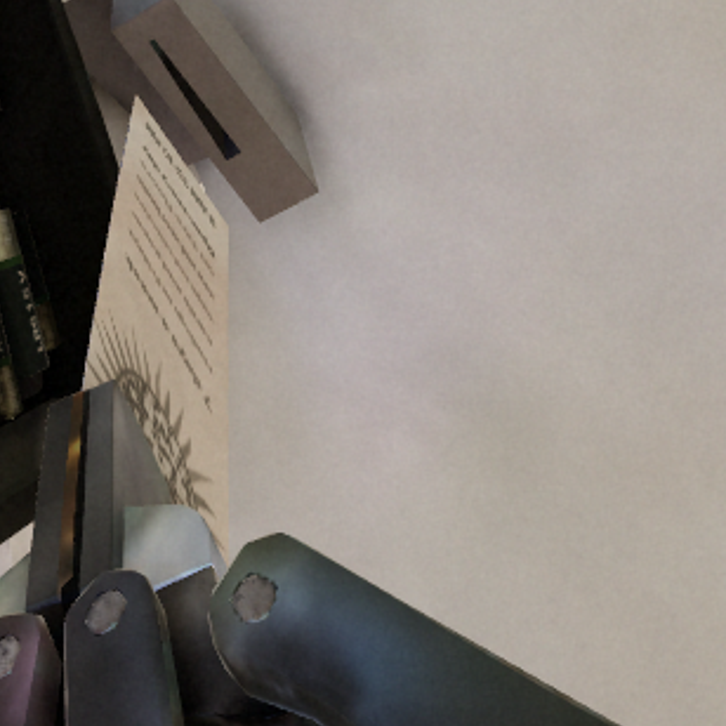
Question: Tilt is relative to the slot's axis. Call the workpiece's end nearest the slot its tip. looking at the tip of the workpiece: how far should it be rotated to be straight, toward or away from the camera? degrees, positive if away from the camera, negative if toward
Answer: -15°
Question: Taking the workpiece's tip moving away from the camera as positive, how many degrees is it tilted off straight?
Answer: 15°
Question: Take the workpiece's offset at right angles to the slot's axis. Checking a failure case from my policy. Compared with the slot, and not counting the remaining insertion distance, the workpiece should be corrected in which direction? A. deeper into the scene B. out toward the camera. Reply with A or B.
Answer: B
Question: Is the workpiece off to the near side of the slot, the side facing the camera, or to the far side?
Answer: far
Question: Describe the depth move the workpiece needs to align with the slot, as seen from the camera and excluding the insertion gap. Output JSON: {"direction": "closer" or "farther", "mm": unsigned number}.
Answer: {"direction": "closer", "mm": 2}
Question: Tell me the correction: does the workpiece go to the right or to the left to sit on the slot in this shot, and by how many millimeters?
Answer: To the right, 7 millimeters
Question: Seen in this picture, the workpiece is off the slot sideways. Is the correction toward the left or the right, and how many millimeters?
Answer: Toward the right, 7 mm
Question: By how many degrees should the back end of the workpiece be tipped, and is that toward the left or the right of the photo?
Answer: 3°, toward the right.
